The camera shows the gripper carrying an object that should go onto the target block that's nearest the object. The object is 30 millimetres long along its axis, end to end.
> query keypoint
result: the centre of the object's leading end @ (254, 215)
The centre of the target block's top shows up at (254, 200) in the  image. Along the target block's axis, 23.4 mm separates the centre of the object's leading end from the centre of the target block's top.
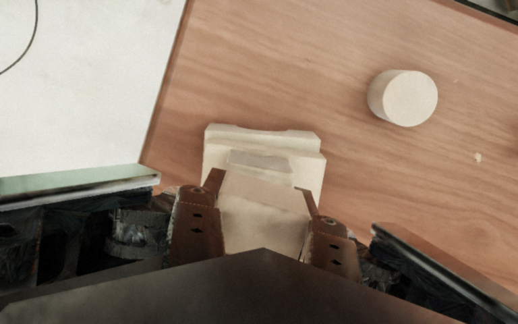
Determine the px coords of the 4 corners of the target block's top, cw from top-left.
(226, 161), (295, 173), (282, 237), (215, 226)

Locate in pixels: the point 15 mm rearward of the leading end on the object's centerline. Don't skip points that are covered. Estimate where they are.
(253, 230)

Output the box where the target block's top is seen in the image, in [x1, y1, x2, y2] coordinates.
[215, 161, 295, 237]

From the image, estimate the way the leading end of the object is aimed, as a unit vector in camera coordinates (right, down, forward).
[0.00, -0.20, 0.98]

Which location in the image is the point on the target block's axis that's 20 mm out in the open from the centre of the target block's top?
(255, 216)

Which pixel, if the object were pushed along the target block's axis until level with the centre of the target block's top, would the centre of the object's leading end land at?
(254, 196)

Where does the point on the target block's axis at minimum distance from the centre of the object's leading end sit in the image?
(255, 219)

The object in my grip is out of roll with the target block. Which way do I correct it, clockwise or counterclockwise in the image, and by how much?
Counterclockwise, by 6.1°.

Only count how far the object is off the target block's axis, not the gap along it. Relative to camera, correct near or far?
Far

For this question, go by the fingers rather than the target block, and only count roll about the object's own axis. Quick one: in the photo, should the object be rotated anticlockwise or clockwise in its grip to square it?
It should be rotated anticlockwise in its grip.
